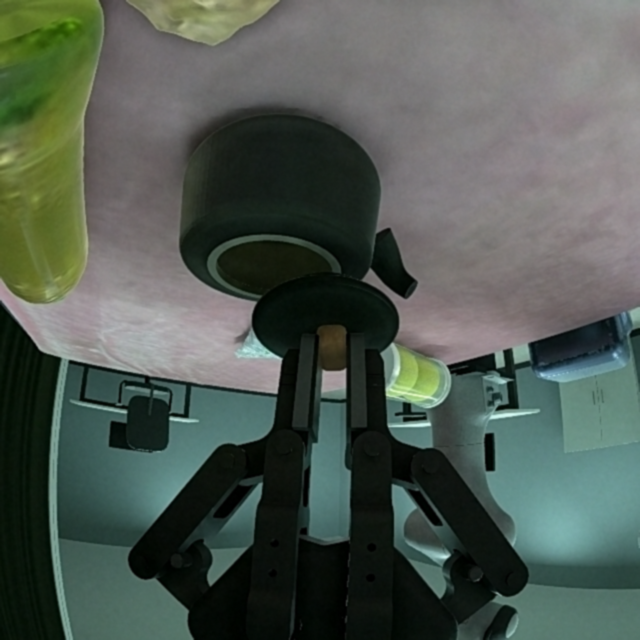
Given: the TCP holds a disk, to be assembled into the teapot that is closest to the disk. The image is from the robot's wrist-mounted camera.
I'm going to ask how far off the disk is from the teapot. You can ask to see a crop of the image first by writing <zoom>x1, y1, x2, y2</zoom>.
<zoom>130, 90, 450, 410</zoom>
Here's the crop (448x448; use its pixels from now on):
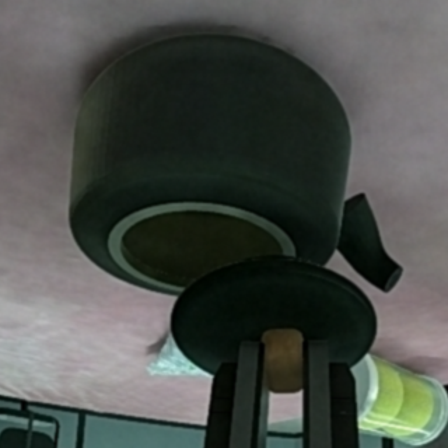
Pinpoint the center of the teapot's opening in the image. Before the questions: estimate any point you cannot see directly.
(201, 256)
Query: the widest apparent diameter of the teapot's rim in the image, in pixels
164 px
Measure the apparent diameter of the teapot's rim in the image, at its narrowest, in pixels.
78 px
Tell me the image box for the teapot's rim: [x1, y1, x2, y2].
[119, 211, 283, 290]
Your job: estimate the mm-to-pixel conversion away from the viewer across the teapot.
1.5
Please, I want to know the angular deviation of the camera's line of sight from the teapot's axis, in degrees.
62 degrees
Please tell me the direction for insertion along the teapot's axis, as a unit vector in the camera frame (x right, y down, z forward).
[0.02, -0.94, 0.35]
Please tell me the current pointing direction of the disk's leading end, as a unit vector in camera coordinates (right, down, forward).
[0.02, -0.80, 0.61]
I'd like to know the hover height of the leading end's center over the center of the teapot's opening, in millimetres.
12.7 mm
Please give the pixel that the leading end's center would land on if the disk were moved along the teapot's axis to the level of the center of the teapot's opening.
(274, 266)
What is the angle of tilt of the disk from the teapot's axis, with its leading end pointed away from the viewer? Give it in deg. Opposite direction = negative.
17
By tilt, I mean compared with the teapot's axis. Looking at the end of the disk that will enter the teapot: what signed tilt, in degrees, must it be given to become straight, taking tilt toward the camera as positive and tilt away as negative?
17°
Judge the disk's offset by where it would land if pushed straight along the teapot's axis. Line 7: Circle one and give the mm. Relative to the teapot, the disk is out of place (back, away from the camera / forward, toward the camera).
Back, away from the camera, 4.0 mm
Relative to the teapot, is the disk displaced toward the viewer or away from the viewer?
Away from the viewer
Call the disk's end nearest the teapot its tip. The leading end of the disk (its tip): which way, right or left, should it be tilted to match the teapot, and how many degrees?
Left, 2°
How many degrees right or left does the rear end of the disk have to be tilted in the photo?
2° right.
